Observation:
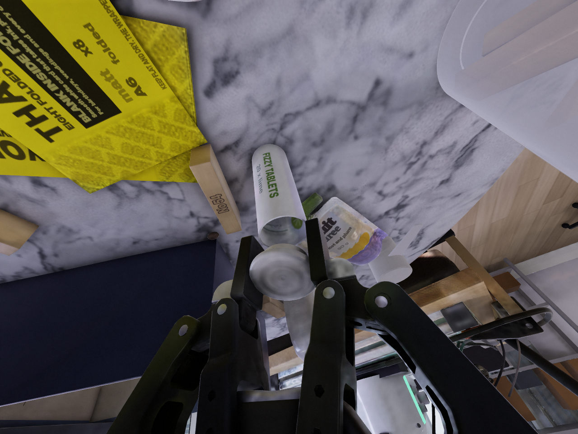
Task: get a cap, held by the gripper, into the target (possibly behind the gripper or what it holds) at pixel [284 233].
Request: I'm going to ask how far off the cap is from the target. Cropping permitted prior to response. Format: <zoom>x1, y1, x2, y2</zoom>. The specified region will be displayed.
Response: <zoom>210, 200, 320, 310</zoom>
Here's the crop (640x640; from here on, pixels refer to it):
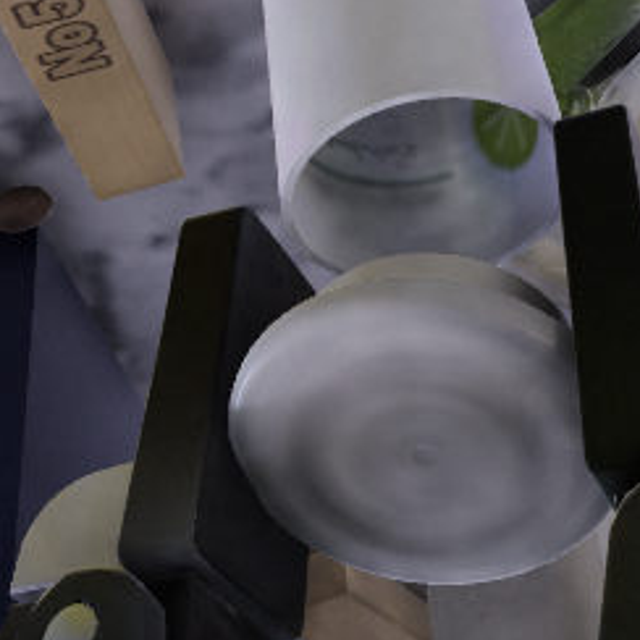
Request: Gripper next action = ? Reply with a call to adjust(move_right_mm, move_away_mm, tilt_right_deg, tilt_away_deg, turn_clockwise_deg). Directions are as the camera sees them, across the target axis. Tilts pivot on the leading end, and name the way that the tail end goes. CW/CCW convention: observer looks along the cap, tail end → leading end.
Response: adjust(2.6, -5.4, 13, 16, 0)
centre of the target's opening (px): (430, 195)
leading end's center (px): (437, 368)
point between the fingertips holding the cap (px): (434, 213)
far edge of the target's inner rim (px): (445, 276)
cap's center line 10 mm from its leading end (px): (426, 448)
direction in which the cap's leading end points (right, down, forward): [0.09, -0.51, 0.85]
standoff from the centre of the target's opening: 16.4 mm
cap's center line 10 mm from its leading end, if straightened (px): (455, 464)
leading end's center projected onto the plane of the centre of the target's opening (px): (412, 233)
